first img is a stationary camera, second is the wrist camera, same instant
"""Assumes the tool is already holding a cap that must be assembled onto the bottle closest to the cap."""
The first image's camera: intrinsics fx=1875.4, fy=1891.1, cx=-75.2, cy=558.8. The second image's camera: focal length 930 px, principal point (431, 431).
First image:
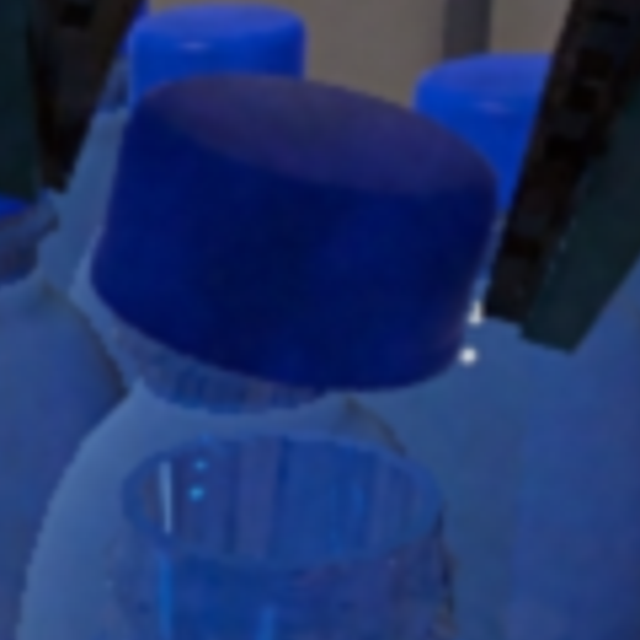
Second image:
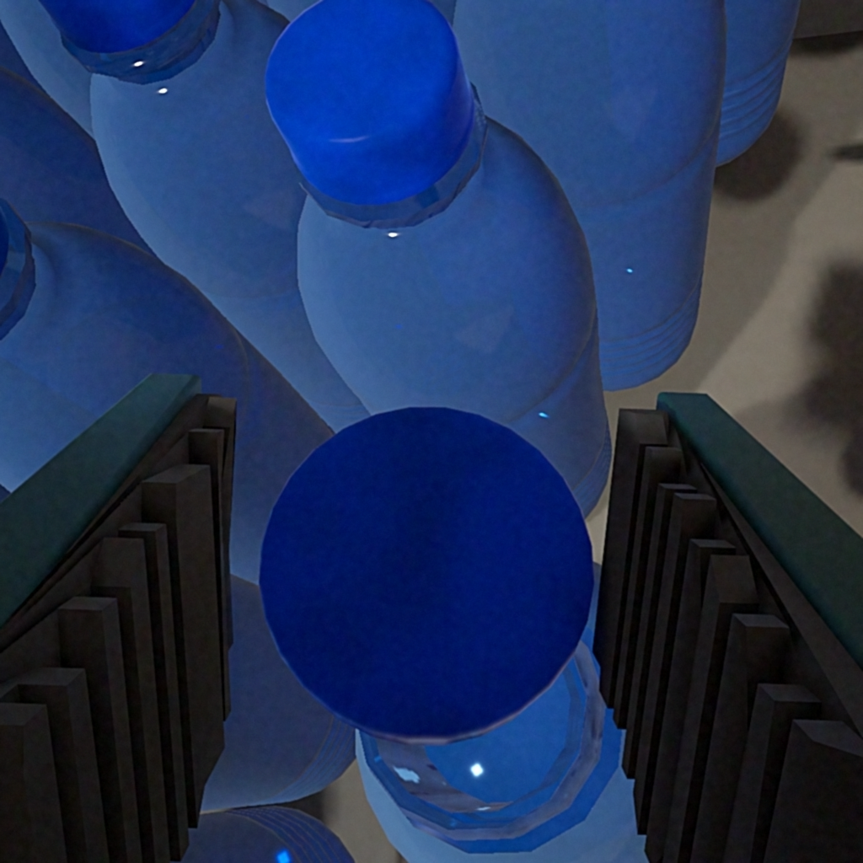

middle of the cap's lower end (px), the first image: (272, 303)
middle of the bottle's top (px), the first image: (279, 493)
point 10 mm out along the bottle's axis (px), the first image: (282, 369)
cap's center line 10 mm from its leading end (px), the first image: (304, 181)
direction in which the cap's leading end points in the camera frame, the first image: [-0.15, 0.84, 0.52]
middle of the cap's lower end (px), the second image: (425, 586)
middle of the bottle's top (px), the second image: (467, 703)
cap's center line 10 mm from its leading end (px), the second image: (426, 567)
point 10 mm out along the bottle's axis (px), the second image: (449, 697)
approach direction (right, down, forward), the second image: [0.21, 0.33, 0.92]
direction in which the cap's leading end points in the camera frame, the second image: [-0.01, 0.32, 0.95]
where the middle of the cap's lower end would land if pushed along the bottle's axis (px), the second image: (448, 604)
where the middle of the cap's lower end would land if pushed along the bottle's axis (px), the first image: (270, 437)

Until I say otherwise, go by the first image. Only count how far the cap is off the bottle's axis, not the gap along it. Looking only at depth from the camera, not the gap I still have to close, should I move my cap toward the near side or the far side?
Toward the near side.

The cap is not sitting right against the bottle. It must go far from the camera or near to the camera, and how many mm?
Near to the camera, by 10.4 mm.

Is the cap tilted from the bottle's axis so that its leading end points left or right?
left

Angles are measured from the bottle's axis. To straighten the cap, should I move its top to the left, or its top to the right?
Top to the left

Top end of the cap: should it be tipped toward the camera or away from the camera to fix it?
away

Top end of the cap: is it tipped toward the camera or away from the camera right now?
toward

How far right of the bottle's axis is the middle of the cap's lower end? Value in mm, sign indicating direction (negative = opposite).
-0.8

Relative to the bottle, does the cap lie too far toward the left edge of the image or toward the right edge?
It lies too far toward the left edge.

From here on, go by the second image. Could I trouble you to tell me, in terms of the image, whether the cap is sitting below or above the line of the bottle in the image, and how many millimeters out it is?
Above, 10.2 mm
